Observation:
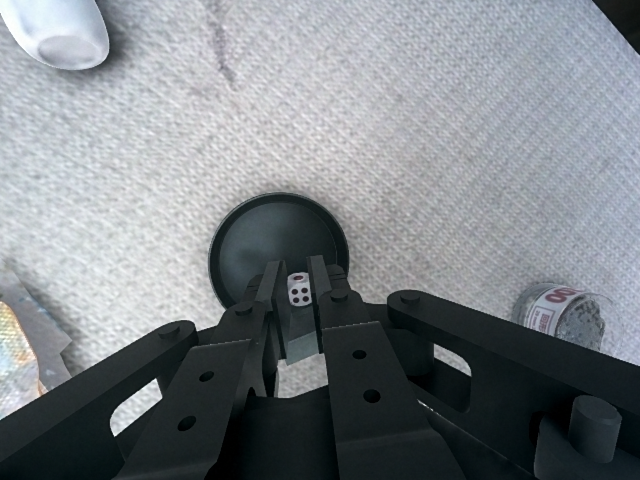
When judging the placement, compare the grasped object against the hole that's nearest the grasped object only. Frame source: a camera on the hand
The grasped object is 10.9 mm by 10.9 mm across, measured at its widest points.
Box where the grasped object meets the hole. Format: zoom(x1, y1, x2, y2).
zoom(230, 270, 330, 370)
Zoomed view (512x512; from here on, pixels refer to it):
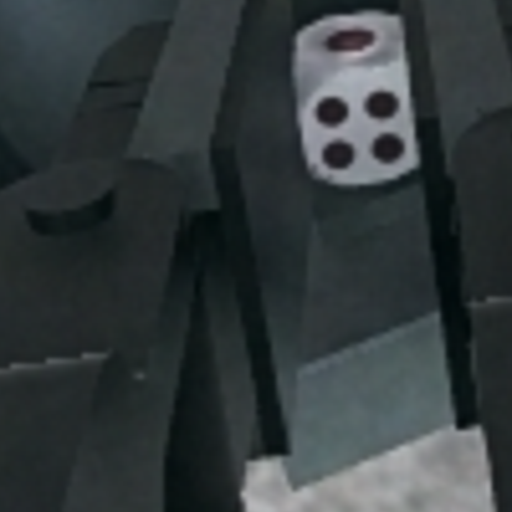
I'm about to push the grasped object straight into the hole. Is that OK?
No. Tilt the grasped object's back end 7.5° left, pivoting on its leading end. Twist it 12.5° counterclockwise, as seen from its back end. Then guide it straight in.
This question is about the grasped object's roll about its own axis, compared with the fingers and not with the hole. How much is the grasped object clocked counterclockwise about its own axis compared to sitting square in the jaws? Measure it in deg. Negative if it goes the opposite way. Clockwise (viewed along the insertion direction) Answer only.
0.3
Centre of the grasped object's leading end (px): x=367, y=151
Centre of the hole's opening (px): x=377, y=179
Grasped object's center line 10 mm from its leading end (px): x=352, y=50
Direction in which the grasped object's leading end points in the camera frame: [0.11, 0.93, 0.35]
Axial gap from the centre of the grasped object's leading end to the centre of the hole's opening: 0.003 m
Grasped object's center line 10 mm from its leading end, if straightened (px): x=337, y=56
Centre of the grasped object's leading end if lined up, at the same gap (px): x=369, y=152
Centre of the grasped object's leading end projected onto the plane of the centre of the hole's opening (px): x=375, y=178
